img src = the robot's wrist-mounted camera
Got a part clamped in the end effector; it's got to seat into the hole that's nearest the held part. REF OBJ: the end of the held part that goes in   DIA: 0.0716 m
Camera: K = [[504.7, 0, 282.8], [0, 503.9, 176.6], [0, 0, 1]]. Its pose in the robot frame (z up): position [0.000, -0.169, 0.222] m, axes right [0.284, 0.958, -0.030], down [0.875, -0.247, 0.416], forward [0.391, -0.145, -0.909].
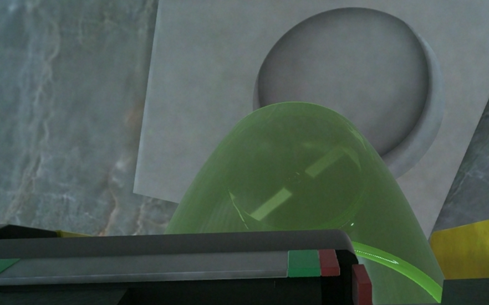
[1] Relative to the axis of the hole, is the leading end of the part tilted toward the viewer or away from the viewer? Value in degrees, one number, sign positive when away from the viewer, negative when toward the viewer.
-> -8
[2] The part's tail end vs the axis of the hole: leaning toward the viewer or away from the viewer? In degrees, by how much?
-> 8 degrees away
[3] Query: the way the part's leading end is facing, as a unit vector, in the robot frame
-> [-0.14, 0.03, -0.99]
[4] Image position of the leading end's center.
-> (294, 172)
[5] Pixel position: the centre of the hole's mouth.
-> (348, 107)
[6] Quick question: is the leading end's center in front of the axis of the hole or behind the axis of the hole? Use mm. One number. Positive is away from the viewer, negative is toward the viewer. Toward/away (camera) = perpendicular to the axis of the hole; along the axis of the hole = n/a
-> +21.1
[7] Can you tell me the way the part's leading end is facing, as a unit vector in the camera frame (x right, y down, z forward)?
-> [0.02, -0.54, 0.84]
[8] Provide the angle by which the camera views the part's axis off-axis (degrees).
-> 32
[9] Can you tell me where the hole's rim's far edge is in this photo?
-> (355, 192)
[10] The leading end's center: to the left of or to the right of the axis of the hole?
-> left
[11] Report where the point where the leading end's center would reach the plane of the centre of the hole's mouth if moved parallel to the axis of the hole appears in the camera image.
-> (294, 163)
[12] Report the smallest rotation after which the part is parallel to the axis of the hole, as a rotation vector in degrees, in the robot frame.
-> [-2, -8, 0]
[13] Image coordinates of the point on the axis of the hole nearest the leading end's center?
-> (350, 114)
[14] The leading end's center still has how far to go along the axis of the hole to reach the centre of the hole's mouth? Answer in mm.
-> 8.4 mm
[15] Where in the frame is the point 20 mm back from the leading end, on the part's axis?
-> (294, 202)
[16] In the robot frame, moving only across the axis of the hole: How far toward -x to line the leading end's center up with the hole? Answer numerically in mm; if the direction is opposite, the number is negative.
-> +17.2
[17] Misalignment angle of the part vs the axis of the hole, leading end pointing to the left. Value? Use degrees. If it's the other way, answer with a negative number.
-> -1
